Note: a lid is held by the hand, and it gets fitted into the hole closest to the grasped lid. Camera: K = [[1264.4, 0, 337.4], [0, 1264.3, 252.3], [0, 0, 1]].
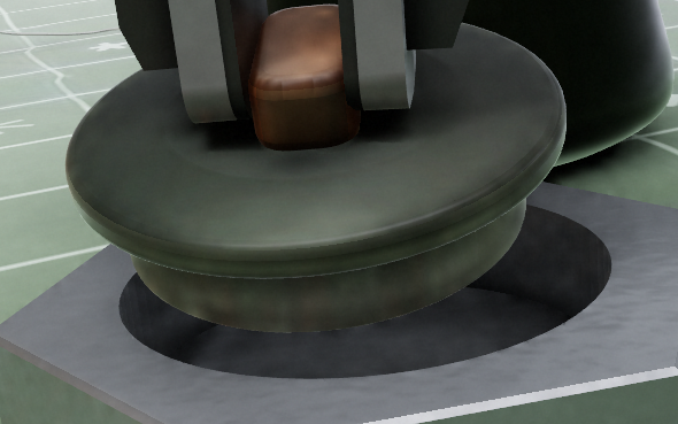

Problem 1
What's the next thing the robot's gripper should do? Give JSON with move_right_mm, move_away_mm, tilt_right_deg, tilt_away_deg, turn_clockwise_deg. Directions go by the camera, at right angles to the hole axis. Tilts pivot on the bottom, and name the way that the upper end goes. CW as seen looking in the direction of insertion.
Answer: {"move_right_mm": 3.8, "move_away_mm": -2.9, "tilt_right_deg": 2, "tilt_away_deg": 13, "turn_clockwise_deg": 0}
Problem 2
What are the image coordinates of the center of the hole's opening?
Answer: [362, 270]
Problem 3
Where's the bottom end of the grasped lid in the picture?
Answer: [326, 214]
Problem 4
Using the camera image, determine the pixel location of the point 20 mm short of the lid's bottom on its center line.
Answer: [305, 67]
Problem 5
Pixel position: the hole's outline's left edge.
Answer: [120, 295]
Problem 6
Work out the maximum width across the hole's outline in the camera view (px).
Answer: 493 px
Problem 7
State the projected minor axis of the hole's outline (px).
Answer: 179 px
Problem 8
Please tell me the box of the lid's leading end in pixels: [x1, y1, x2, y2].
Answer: [130, 121, 526, 334]
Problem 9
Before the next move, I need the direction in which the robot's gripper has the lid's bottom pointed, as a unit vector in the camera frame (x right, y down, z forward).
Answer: [0.12, 0.83, 0.54]
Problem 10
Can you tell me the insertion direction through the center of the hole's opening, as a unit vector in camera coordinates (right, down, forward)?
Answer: [0.10, 0.93, 0.34]
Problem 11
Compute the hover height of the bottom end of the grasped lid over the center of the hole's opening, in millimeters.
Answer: 6.8 mm
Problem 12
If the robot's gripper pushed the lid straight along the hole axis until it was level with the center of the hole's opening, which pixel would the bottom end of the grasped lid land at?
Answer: [332, 265]
